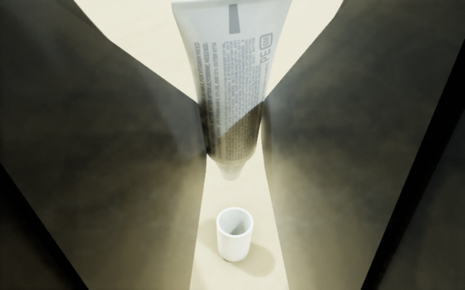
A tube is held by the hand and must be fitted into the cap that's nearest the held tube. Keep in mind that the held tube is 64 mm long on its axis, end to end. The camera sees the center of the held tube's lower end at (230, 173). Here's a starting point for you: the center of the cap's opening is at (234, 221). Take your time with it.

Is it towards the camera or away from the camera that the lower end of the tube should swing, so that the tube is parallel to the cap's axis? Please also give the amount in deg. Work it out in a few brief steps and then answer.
If it were straight, the tube would be seen about 45° from end-on
It's seen about 33° from end-on
Its top leans 45 - 33 = 12° towards the camera, so its lower end points away from the camera
=> towards, 12°
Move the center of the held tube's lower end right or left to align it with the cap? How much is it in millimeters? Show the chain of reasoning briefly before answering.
Lower end at (230, 173), cap at (234, 221)
Gap along the axis ≈ 30.7 mm
Pushed straight in, it lands at (227, 227)
Its miss has a component of 6.8 px left
Scale that way ≈ 2.49 px/mm
Offset = 6.8 / 2.49 = 2.7 mm
=> right, 2.7 mm
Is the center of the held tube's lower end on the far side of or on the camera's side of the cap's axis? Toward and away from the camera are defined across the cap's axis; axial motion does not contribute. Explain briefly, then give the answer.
Lower end at (230, 173), cap at (234, 221)
Gap along the axis ≈ 30.7 mm
Pushed straight in, it lands at (227, 227)
Its miss has a component of 6.2 px towards the camera
Scale that way ≈ 2.05 px/mm
Offset = 6.2 / 2.05 = 3.0 mm
=> camera's side
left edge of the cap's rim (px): (219, 220)
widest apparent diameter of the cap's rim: 32 px
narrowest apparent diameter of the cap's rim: 26 px
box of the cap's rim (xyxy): [219, 209, 250, 234]
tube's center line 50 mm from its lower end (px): (232, 53)
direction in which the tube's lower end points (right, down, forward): [-0.01, 0.61, 0.79]
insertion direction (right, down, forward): [-0.04, 0.76, 0.65]
